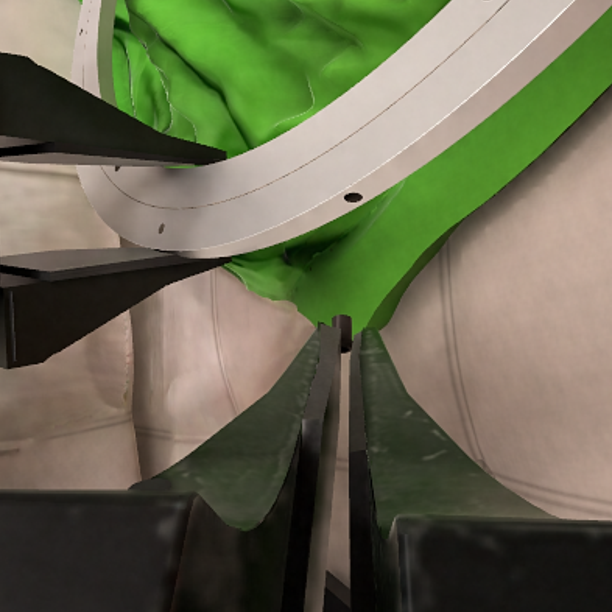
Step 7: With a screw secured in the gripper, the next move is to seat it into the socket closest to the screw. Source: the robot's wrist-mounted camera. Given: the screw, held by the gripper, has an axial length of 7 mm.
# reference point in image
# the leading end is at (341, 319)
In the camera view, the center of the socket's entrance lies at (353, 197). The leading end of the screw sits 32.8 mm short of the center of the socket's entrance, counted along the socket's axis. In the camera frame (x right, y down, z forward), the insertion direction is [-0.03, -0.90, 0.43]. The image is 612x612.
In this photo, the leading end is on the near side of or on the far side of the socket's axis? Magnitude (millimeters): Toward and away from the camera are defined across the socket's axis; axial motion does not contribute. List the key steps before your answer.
Leading end at (341, 319), socket at (353, 197)
Gap along the axis ≈ 32.8 mm
Pushed straight in, it lands at (339, 187)
Its miss has a component of 10.4 px to the near side
Scale that way ≈ 2.3 px/mm
Offset = 10.4 / 2.3 = 4.5 mm
=> Near side, 4.5 mm
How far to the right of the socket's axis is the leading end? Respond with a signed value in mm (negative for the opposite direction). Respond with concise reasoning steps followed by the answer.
Leading end at (341, 319), socket at (353, 197)
Gap along the axis ≈ 32.8 mm
Pushed straight in, it lands at (339, 187)
Its miss has a component of 13.9 px left
Scale that way ≈ 4.28 px/mm
Offset = 13.9 / 4.28 = 3.2 mm
=> -3.2
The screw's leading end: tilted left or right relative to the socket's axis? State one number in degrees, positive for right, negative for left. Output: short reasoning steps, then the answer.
Leading end at (341, 319)
10 mm back along its center line: (342, 362)
If it were straight, that would be at (342, 363)
The difference has a component of 0.3 px left
At about 4.87 px/mm, that's 0.3 / 4.87 = 0.1 mm
Its rear end leans asin(0.1 / 10) = 1° that way, so its leading end points right
=> 1
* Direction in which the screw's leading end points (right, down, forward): [-0.03, -0.87, 0.49]
